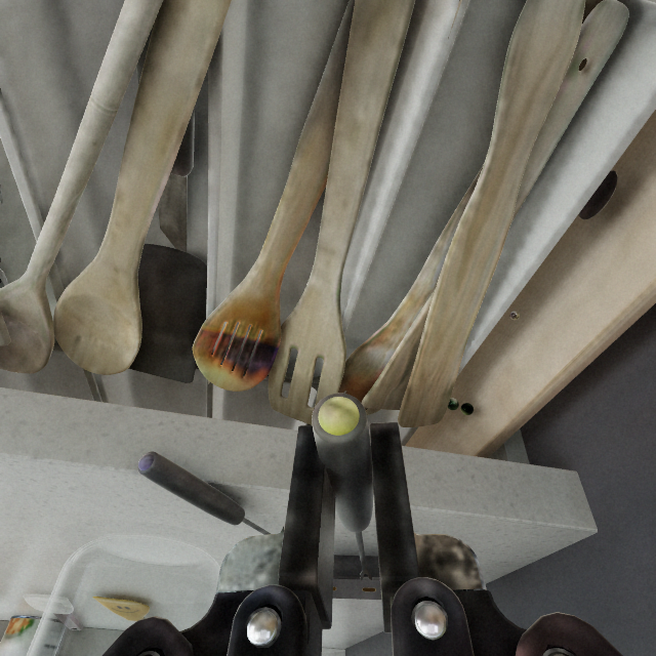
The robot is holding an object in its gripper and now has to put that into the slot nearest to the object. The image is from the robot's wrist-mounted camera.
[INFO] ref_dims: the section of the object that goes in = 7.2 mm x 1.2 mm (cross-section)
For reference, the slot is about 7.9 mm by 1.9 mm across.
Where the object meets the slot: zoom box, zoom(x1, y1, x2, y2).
zoom(310, 510, 420, 620)
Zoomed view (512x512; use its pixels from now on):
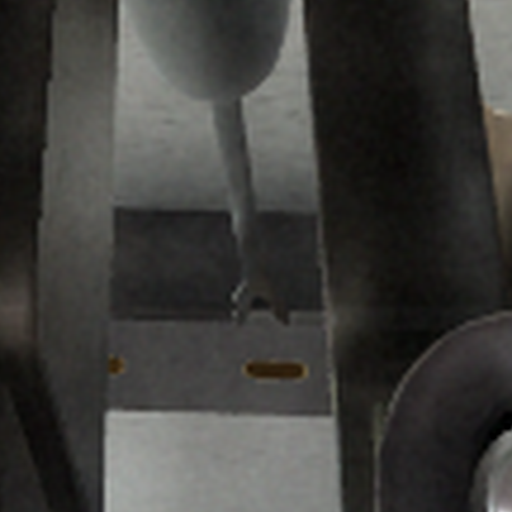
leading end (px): (262, 322)
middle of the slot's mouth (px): (275, 370)
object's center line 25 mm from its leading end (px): (257, 292)
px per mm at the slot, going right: 7.3
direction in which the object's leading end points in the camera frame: [0.09, 0.60, 0.80]

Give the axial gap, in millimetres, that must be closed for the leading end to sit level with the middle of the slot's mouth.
Unclear from nearly end-on: roughly 0 to 24 mm. A look from the side would help.
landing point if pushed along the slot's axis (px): (262, 314)

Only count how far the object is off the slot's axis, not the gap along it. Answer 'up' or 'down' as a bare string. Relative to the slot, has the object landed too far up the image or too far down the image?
up

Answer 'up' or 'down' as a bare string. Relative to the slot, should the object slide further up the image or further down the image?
down

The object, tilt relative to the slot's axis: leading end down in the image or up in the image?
down

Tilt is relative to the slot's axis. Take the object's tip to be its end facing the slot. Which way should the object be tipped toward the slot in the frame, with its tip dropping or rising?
rising

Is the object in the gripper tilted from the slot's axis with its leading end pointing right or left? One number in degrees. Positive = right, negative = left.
1
